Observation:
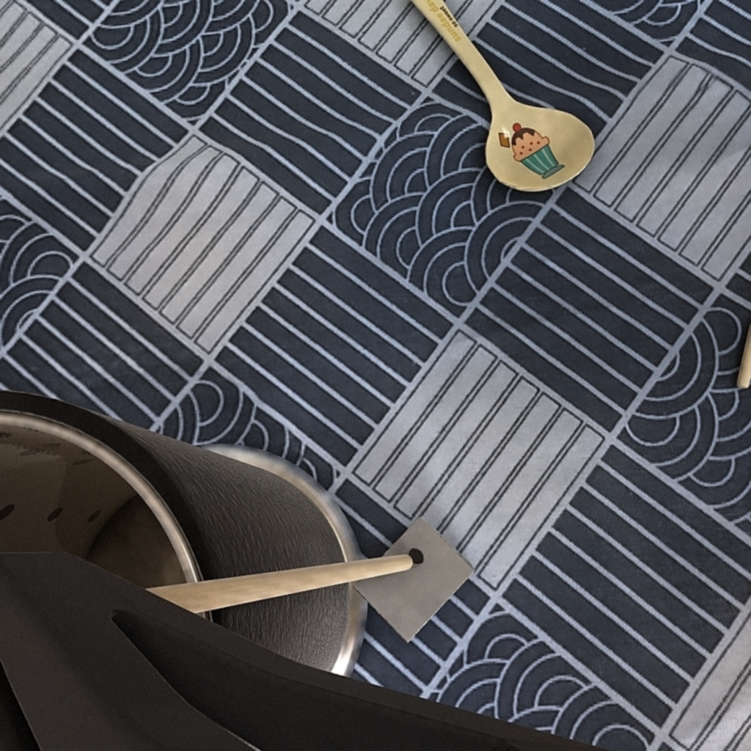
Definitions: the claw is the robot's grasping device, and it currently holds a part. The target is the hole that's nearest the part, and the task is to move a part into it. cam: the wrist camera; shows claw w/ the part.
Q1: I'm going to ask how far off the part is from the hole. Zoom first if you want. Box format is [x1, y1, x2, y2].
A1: [370, 500, 470, 600]
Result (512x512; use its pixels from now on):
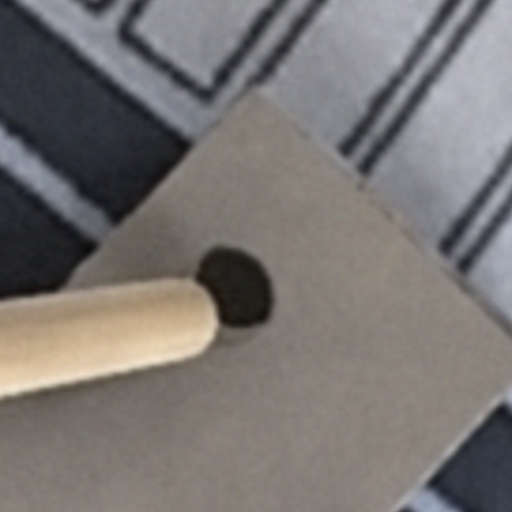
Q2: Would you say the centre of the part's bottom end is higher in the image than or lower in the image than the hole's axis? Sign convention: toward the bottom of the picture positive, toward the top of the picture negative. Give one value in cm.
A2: 0.12
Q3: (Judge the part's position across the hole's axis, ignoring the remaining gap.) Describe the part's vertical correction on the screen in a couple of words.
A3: Move it up
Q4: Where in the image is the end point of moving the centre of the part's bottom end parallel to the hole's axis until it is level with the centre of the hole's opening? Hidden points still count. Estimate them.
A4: (184, 315)
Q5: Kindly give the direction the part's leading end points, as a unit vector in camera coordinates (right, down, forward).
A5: [0.29, 0.19, 0.94]
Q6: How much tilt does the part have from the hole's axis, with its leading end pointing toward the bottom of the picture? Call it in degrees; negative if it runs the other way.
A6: 0
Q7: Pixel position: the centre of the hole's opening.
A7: (223, 296)
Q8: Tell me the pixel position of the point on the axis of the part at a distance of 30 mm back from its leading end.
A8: (45, 340)
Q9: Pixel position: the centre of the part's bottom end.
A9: (182, 318)
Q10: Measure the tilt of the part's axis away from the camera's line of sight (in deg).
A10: 15 degrees
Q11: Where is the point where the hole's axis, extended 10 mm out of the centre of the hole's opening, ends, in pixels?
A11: (216, 302)
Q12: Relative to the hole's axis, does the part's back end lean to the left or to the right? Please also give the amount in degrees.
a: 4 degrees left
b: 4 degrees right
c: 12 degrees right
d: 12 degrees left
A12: d
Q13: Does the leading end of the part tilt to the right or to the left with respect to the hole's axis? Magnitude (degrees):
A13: Right, 12 degrees
